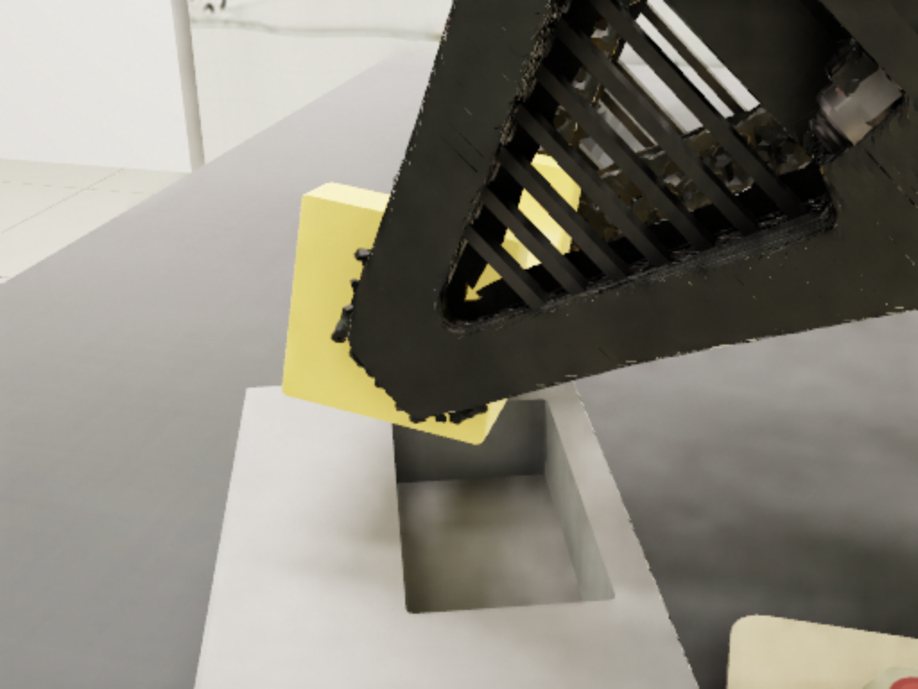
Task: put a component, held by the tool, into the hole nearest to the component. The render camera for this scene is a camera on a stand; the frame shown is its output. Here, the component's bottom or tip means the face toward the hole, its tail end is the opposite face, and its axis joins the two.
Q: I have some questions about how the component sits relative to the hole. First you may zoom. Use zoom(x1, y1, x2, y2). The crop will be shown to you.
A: zoom(190, 189, 690, 689)
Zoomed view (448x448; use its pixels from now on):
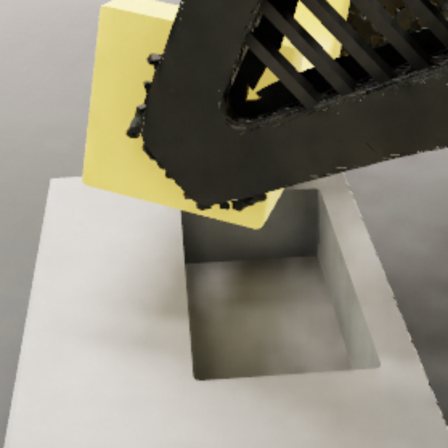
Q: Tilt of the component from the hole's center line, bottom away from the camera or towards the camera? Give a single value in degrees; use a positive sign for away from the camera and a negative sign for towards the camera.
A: -4
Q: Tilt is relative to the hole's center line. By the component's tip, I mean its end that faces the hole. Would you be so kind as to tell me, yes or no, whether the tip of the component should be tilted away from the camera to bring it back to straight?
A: Yes
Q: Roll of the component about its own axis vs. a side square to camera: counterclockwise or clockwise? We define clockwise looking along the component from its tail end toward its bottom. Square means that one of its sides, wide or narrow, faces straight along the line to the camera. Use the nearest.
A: Clockwise
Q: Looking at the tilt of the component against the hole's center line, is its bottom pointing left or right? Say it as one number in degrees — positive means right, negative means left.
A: -10
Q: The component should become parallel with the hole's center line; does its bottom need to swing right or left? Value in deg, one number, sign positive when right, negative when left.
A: 10
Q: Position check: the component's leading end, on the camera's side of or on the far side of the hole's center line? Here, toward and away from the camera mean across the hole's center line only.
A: Far side
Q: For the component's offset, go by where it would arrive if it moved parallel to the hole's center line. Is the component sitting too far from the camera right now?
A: Yes
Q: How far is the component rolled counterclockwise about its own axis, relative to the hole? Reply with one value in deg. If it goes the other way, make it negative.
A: -20
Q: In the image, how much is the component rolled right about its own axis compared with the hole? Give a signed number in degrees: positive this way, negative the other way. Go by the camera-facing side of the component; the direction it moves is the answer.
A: -20
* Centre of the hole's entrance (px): [266, 269]
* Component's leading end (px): [221, 143]
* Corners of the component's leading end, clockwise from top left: [79, 183], [192, 82], [328, 113], [262, 230]
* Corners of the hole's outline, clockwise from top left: [179, 195], [319, 188], [382, 368], [193, 381]
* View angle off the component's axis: 69°
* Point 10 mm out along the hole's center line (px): [266, 221]
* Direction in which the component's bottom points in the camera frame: [-0.15, 0.92, 0.36]
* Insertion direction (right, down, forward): [0.01, 0.90, 0.43]
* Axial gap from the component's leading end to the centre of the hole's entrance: 23 mm
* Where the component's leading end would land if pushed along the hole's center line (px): [223, 256]
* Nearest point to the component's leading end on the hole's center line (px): [266, 155]
